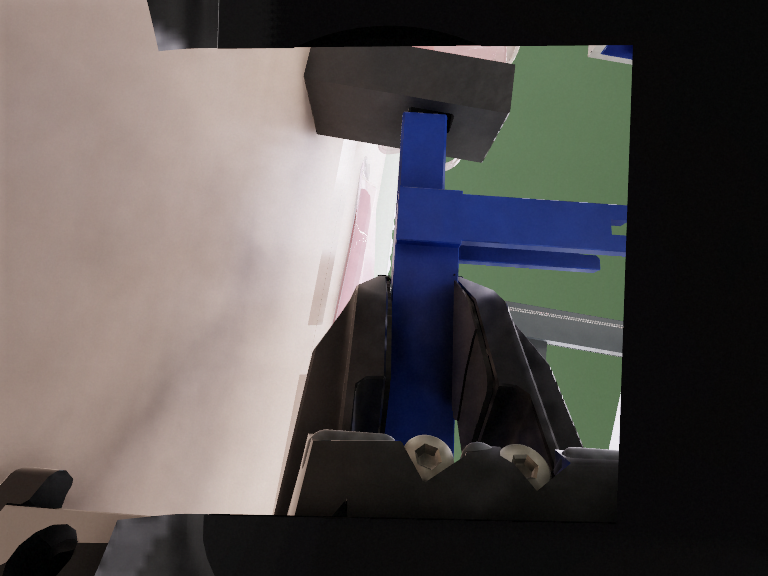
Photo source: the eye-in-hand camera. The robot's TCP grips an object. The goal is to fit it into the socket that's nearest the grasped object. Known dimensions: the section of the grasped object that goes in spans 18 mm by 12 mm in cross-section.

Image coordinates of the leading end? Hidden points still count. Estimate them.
(423, 121)

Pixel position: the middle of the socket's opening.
(429, 120)

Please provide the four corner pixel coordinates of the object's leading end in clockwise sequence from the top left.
(402, 109), (447, 112), (442, 131), (401, 128)

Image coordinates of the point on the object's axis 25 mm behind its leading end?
(420, 175)

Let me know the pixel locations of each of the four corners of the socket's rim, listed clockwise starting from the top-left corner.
(408, 106), (454, 114), (448, 134), (405, 126)

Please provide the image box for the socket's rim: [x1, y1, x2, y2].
[405, 106, 454, 134]

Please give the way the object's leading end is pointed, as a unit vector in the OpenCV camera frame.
[0.07, -0.97, 0.23]

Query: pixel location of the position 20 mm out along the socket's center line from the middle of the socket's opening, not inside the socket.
(422, 162)

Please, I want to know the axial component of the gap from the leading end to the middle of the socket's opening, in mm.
3.5

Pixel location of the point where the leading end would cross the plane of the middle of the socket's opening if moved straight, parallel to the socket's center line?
(424, 113)

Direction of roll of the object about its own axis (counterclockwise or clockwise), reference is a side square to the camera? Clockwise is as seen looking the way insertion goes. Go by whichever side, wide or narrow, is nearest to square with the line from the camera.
Clockwise

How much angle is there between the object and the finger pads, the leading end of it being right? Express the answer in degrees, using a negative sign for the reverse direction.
-0.1

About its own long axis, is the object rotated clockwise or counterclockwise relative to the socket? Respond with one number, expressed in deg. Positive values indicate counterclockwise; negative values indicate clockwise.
+1.7

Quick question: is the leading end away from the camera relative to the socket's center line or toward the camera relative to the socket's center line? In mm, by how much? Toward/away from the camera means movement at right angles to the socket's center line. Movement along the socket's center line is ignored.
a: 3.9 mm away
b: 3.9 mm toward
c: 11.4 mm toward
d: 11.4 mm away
b

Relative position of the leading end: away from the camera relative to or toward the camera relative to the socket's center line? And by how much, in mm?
3.9 mm toward

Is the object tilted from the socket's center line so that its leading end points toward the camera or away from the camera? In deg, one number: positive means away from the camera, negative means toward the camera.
+1.0

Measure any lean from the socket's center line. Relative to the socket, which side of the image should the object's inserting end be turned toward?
Right
